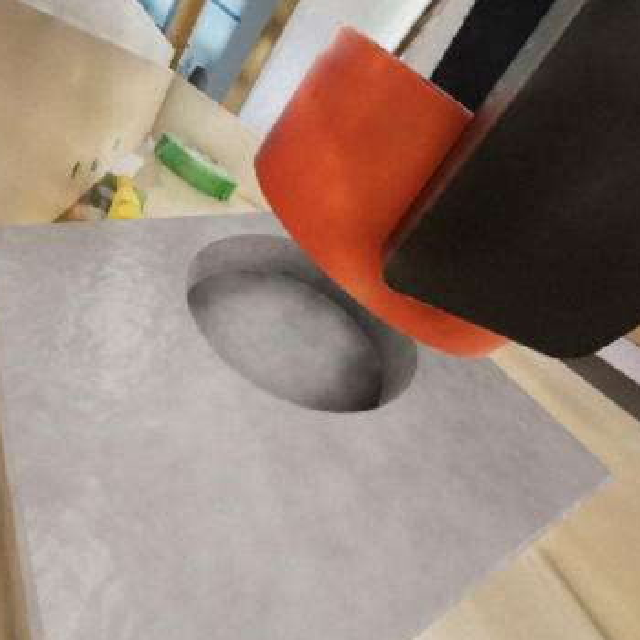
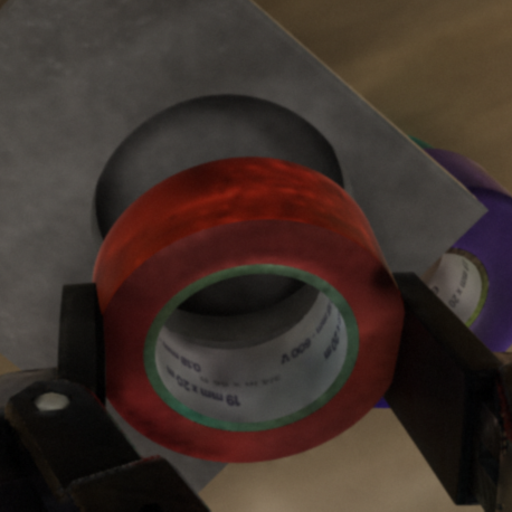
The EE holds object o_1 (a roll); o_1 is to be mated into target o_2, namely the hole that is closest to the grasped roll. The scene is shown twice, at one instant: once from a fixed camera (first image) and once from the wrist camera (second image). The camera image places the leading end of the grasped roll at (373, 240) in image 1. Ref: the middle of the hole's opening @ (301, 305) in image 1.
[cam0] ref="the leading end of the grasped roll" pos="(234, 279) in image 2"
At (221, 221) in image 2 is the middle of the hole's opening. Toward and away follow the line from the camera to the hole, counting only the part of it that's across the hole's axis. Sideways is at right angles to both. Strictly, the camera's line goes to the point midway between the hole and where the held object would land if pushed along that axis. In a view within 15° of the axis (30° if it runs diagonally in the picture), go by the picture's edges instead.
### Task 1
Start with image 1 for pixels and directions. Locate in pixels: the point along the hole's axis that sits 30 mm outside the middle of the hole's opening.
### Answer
(391, 163)
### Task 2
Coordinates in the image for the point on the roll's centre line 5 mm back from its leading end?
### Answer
(397, 216)
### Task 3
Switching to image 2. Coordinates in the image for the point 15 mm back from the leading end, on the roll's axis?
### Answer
(249, 333)
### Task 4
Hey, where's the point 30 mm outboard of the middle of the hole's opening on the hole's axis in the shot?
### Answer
(231, 282)
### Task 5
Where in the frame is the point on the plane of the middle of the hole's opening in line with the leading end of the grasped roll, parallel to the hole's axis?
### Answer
(228, 243)
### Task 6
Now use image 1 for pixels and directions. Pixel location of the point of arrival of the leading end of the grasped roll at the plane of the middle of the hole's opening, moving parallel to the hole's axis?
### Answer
(322, 311)
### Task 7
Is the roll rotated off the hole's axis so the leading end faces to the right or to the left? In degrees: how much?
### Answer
left, 11°
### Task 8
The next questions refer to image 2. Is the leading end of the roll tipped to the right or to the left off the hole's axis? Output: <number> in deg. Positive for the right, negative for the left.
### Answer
-4
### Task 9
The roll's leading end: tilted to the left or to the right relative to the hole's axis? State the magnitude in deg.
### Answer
left, 4°
